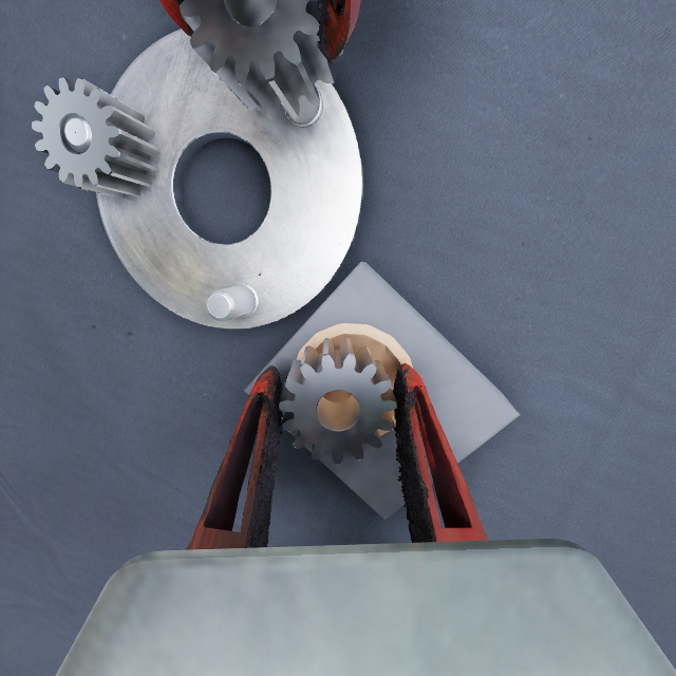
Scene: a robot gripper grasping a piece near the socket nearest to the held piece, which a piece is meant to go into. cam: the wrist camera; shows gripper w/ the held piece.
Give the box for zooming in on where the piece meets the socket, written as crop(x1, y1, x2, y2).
crop(220, 250, 460, 490)
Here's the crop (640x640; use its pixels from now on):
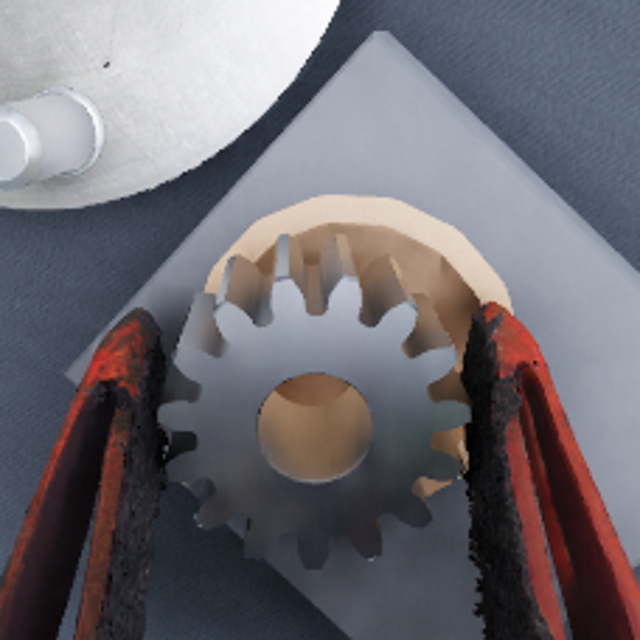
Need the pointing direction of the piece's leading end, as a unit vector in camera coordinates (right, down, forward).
[-0.03, -0.22, 0.98]
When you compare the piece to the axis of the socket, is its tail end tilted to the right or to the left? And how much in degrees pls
right, 9.6°
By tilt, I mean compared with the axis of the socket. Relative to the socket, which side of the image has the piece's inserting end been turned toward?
Left
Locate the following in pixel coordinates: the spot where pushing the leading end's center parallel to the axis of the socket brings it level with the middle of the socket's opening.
[320, 339]
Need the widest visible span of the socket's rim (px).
276 px
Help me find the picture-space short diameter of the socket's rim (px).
257 px
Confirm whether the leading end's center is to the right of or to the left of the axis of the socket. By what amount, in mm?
left, 6.4 mm
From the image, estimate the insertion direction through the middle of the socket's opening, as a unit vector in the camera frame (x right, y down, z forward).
[0.15, -0.22, 0.96]
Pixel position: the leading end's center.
[310, 360]
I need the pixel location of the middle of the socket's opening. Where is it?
[352, 357]
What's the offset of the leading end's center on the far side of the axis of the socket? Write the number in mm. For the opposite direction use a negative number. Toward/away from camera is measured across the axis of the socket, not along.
-1.0
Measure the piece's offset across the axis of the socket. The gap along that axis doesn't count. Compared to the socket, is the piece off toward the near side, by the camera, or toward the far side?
Toward the near side, 1.0 mm.
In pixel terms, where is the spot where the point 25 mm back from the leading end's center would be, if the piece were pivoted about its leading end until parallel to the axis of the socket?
[281, 428]
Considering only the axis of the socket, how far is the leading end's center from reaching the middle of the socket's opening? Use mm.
10.1 mm
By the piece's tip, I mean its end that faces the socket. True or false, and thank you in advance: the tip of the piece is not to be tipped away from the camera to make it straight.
True
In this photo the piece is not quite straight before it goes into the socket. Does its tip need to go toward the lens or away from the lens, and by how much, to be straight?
Toward the lens, 3.6°
